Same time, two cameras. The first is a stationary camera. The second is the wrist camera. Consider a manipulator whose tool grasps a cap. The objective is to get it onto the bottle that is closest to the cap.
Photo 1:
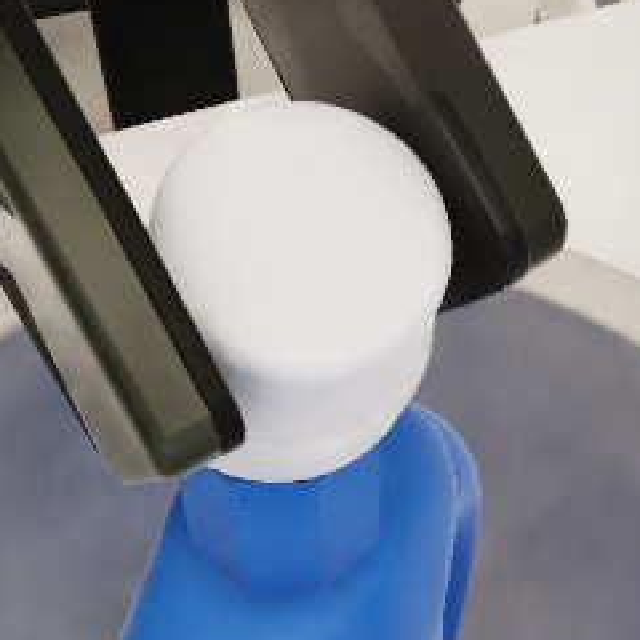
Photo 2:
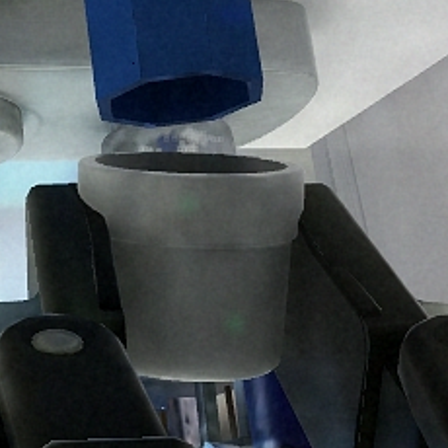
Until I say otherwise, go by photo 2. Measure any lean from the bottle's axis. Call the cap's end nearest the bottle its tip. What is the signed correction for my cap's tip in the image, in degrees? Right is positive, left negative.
-9.5°
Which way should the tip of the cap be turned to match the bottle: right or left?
Left
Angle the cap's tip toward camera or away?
away
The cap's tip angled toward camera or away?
toward
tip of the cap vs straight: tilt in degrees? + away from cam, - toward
-22.3°
